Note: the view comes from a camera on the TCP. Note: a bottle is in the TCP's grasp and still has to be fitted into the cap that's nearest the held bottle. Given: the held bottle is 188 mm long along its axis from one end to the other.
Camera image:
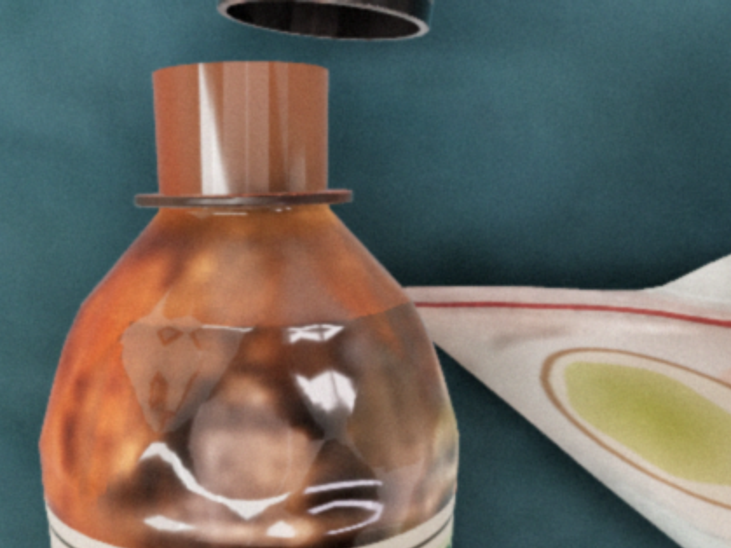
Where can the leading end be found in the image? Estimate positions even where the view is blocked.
(240, 73)
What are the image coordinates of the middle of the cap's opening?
(322, 21)
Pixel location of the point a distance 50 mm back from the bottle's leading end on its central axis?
(249, 409)
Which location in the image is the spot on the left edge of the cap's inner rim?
(225, 11)
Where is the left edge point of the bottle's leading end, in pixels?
(153, 75)
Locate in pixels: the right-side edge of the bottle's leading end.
(328, 71)
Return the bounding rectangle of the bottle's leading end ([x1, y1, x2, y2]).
[152, 61, 327, 82]
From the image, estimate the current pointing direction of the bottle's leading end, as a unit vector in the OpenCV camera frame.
[-0.02, -0.96, -0.29]
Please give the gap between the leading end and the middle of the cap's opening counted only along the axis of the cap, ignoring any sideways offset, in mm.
7.8 mm
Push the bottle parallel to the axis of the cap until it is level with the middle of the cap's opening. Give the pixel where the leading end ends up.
(245, 13)
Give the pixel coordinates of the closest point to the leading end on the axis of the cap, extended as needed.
(316, 81)
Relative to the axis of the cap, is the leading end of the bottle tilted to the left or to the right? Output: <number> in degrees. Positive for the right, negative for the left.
-7
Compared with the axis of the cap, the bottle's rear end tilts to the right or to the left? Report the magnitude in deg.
right, 7 degrees
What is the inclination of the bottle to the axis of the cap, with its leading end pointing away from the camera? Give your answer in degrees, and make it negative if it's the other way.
1
